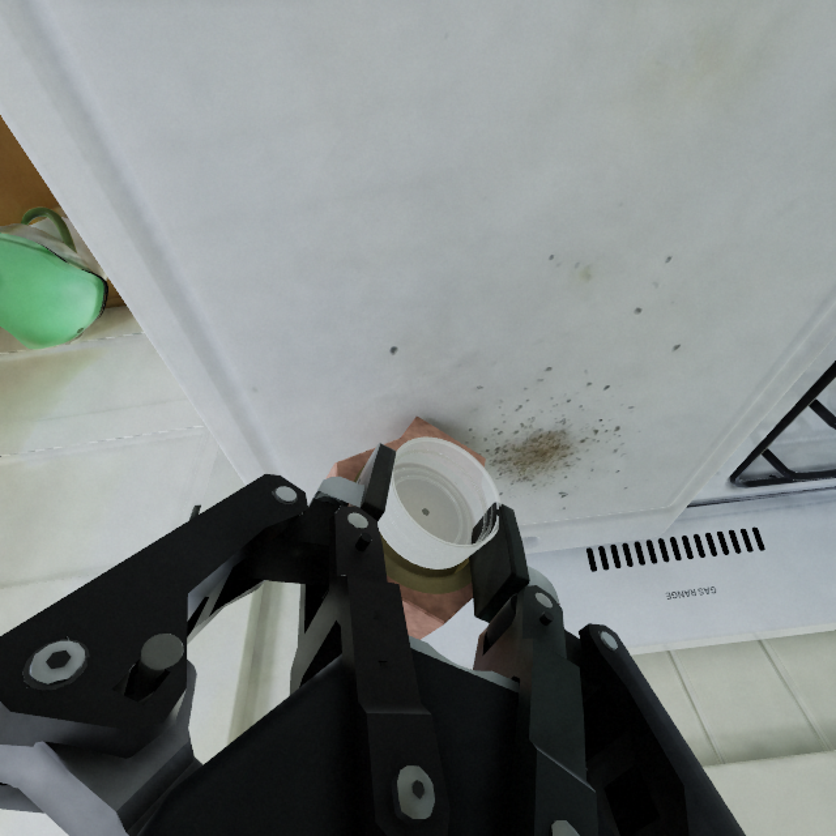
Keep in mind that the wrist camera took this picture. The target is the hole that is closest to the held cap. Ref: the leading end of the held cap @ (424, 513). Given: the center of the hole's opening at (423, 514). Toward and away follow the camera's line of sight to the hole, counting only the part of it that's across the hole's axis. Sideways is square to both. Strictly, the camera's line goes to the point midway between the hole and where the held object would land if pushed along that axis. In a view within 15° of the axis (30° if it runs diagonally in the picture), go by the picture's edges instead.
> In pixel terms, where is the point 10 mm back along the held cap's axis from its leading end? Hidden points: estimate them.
(437, 499)

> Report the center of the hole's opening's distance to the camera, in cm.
16.3 cm

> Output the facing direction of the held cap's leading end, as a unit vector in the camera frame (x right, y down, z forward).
[-0.45, 0.63, 0.63]

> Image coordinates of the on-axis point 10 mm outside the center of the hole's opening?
(435, 501)

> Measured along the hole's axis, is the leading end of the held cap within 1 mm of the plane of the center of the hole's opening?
no

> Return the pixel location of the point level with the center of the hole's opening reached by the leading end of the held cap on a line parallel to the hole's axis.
(419, 518)

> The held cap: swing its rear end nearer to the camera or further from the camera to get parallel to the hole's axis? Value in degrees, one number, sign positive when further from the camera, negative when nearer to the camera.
0

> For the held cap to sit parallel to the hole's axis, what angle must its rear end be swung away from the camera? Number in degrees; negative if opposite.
0

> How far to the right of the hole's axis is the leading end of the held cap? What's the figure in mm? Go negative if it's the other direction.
0.0

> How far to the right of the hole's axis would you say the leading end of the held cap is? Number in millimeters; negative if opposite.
0.0

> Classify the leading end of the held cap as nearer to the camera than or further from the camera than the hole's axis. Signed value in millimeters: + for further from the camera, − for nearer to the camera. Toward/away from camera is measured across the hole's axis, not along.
-2.3

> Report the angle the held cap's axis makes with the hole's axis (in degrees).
0°
